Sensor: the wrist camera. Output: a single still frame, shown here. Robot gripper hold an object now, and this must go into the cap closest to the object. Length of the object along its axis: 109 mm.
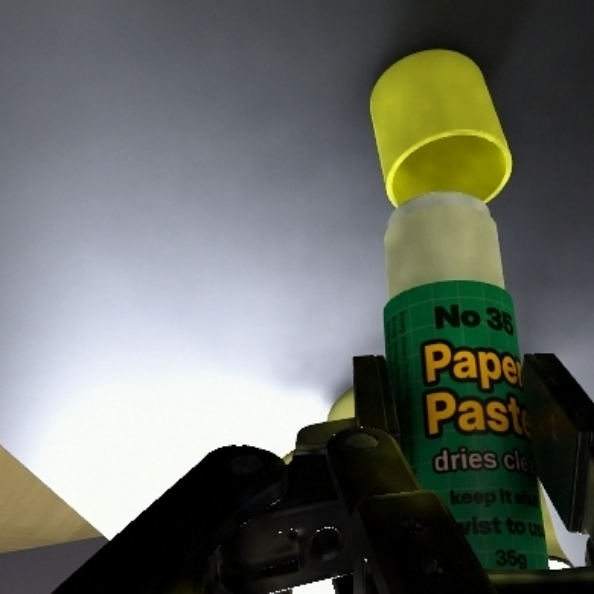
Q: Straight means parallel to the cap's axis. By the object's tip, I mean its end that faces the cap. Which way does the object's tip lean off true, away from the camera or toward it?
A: Toward

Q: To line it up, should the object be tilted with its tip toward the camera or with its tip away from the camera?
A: Tilt it 7° with its tip away from the camera.

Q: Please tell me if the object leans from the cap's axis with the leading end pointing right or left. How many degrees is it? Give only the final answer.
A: 8 deg right

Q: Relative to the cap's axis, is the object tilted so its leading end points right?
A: yes

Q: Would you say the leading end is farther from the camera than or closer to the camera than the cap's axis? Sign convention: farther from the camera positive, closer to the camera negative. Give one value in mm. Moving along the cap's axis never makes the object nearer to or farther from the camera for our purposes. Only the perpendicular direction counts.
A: 7.5

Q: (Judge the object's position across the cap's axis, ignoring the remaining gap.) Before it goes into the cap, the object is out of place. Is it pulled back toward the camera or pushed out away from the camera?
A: Pushed out

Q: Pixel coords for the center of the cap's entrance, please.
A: (449,178)

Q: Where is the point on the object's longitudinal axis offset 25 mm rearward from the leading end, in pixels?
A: (447,310)

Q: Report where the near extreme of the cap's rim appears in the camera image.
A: (439,138)

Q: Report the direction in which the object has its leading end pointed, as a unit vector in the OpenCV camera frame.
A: [-0.03, -0.91, 0.42]

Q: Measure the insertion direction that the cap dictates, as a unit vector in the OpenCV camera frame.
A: [-0.12, -0.83, 0.54]

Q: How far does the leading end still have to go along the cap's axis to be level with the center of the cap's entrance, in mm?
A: 4.9 mm

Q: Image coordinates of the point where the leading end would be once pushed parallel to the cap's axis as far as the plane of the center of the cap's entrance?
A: (434,203)
